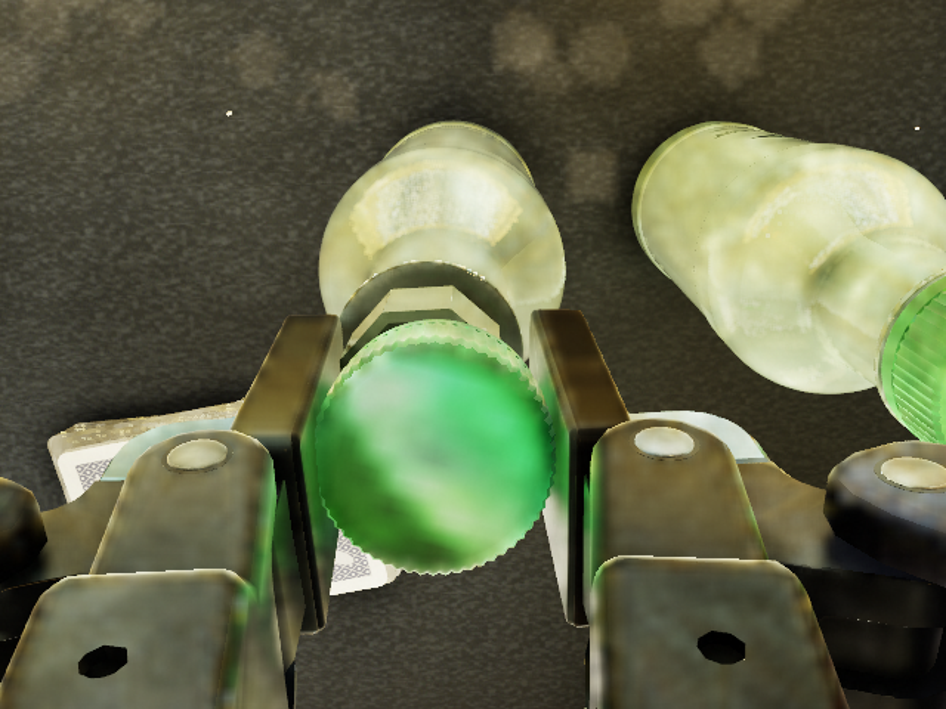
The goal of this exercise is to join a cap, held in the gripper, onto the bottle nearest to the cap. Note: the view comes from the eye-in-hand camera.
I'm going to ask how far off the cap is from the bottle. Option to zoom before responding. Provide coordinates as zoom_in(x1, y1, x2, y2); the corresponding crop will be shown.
zoom_in(310, 250, 630, 570)
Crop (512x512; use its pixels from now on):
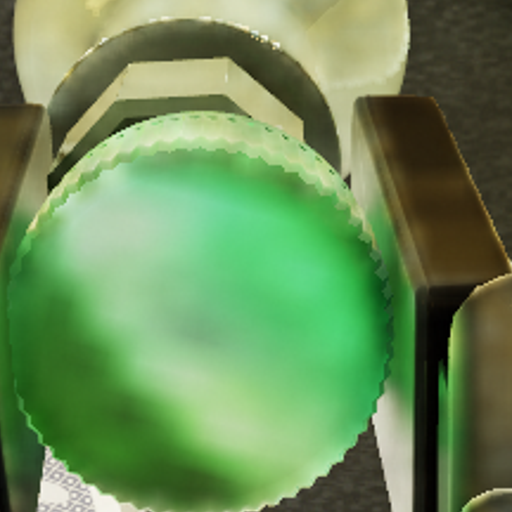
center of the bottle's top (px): [179, 221]
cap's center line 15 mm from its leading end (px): [198, 334]
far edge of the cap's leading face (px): [179, 447]
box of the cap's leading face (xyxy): [29, 111, 376, 448]
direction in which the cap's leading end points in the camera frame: [-0.02, -0.15, 0.99]
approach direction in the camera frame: [0.00, -0.30, 0.96]
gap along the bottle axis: 3.5 mm
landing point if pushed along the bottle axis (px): [205, 266]
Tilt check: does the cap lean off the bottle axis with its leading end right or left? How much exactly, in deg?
0 degrees
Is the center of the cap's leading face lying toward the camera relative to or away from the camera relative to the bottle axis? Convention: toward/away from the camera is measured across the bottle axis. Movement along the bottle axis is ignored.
away
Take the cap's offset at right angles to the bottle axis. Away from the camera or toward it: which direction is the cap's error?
Away from the camera.
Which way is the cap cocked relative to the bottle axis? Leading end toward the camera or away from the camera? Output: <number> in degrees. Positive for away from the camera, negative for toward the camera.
+9
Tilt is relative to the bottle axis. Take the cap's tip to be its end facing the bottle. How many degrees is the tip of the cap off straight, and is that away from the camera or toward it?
9°, away from the camera
